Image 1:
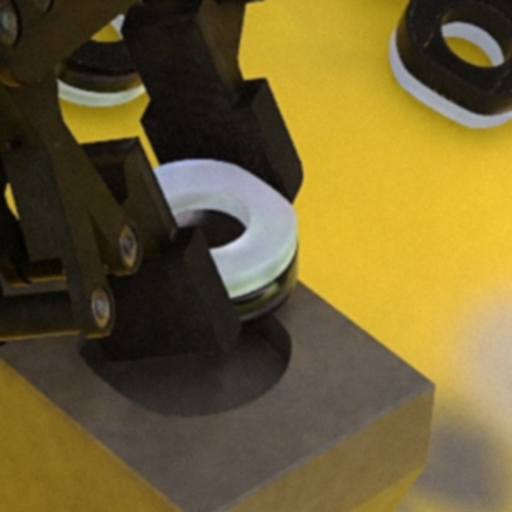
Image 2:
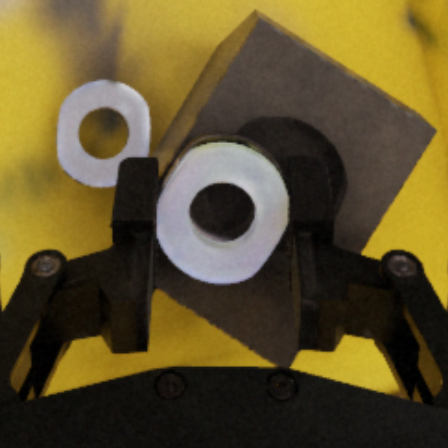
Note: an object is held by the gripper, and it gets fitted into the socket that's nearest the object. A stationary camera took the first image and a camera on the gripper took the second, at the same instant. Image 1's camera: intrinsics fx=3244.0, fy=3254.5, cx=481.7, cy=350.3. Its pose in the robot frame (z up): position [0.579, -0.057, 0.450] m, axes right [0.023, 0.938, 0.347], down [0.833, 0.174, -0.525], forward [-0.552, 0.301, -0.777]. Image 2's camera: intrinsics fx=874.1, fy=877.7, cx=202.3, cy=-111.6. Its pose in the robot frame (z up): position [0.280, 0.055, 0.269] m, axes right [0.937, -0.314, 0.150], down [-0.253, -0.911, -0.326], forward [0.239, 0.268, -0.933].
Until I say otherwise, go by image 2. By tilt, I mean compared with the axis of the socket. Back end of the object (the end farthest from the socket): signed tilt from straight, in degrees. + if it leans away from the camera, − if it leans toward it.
3°
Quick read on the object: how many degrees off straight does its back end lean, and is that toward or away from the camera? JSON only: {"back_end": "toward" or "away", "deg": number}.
{"back_end": "away", "deg": 3}
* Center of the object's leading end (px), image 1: [202, 271]
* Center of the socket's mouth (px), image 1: [184, 342]
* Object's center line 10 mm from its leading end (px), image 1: [201, 217]
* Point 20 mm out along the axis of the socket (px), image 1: [189, 234]
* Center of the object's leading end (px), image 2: [221, 197]
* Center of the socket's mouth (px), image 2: [275, 188]
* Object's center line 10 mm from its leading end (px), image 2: [222, 216]
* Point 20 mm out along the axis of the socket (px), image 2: [283, 221]
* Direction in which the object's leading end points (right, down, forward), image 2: [0.00, -0.03, 1.00]
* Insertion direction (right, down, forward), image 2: [0.01, 0.03, 1.00]
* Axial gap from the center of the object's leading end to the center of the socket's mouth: 3.5 mm
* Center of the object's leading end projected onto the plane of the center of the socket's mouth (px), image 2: [221, 191]
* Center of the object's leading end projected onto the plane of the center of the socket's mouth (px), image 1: [201, 290]
